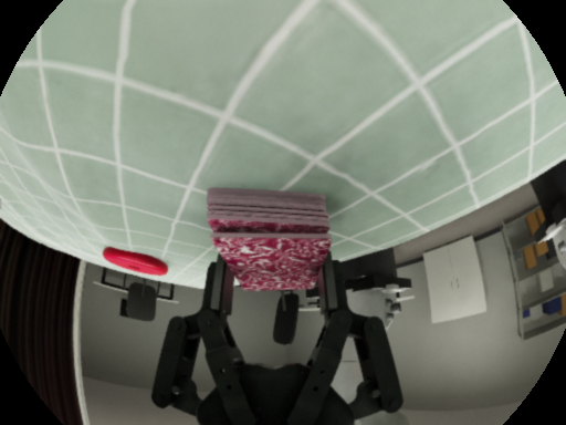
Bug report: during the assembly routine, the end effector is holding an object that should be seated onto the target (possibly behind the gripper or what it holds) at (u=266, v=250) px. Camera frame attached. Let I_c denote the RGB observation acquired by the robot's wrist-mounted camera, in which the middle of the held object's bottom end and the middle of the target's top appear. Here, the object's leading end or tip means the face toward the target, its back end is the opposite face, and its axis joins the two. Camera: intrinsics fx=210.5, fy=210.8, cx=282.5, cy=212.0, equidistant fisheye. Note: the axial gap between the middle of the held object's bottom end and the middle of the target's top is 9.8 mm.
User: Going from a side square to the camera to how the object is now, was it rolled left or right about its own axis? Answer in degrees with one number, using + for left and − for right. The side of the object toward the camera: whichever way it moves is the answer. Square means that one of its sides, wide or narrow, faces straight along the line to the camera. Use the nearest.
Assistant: 4
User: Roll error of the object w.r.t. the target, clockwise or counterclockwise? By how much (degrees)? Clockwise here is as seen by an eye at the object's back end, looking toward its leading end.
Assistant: counterclockwise, 7 degrees
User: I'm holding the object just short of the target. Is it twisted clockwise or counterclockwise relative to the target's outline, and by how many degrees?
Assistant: Counterclockwise, 7 degrees.
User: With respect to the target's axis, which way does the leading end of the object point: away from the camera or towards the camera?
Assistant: away
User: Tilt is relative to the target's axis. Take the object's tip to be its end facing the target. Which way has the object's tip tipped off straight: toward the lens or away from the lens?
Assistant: Away from the lens, by 9°.
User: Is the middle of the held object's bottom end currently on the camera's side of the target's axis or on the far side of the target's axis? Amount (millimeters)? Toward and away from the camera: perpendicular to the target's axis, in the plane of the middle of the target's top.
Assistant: Can't tell exactly from this view: somewhere between 3.0 mm to the camera's side and 7.0 mm to the far side. A closer look or another angle would help.
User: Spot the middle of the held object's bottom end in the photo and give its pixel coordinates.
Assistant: (274, 266)
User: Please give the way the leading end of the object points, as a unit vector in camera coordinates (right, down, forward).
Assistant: [0.00, -0.81, 0.59]
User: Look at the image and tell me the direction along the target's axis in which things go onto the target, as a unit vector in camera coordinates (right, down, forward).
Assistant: [0.00, -0.89, 0.46]
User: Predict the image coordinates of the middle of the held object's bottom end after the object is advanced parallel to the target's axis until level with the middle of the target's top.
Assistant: (274, 252)
